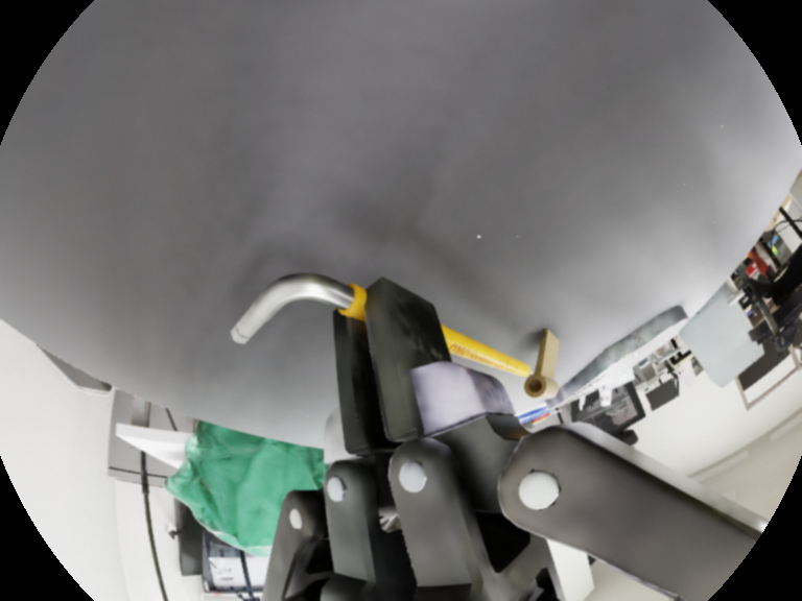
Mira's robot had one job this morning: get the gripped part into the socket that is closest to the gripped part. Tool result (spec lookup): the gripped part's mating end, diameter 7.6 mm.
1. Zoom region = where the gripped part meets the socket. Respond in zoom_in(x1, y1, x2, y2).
zoom_in(470, 320, 580, 430)
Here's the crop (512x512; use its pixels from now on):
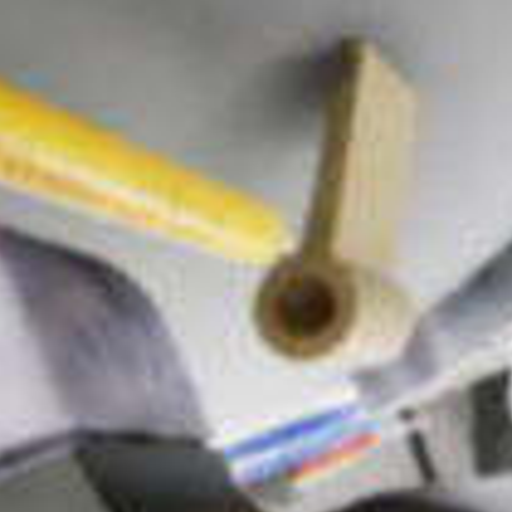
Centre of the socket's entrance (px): (304, 306)

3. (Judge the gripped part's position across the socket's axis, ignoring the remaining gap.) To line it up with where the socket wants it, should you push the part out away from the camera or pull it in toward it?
Pull in

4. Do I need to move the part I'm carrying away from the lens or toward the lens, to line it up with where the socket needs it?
I need to move it toward the lens.
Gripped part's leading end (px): (282, 243)
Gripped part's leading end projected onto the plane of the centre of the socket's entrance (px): (299, 249)

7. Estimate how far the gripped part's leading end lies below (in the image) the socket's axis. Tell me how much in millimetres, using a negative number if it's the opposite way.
-7.2

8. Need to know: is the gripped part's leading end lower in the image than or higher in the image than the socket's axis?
Higher
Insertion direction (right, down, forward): [0.66, 0.31, 0.69]
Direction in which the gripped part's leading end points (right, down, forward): [0.65, 0.31, 0.69]
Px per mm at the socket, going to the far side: 6.8
